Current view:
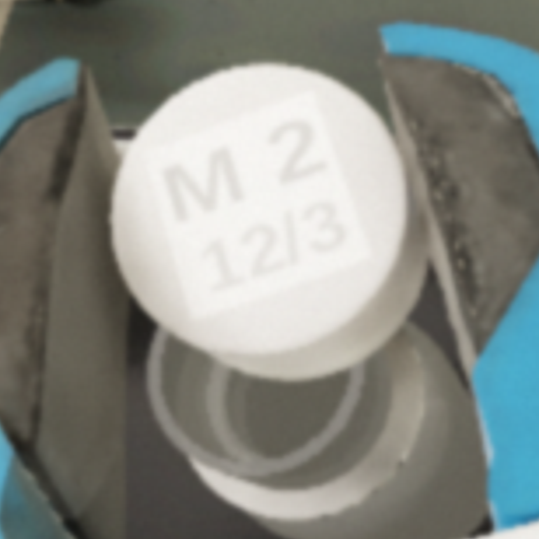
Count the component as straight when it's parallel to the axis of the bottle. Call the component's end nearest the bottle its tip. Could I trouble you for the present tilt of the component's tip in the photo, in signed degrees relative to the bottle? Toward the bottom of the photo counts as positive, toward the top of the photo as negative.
-7°

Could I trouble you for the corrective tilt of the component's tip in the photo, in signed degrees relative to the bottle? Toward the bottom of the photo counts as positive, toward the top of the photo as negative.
+7°

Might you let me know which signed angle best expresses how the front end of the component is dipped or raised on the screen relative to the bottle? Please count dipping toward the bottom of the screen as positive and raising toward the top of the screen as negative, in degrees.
-7°

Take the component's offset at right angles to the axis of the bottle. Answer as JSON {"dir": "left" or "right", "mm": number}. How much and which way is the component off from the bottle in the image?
{"dir": "right", "mm": 8.8}

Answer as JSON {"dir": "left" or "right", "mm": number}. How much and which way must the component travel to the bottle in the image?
{"dir": "left", "mm": 8.8}

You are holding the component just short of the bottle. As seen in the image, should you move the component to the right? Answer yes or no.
No

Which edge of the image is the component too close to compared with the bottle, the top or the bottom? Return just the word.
top

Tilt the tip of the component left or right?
Right

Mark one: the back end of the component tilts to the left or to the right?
right

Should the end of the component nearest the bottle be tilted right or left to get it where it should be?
right
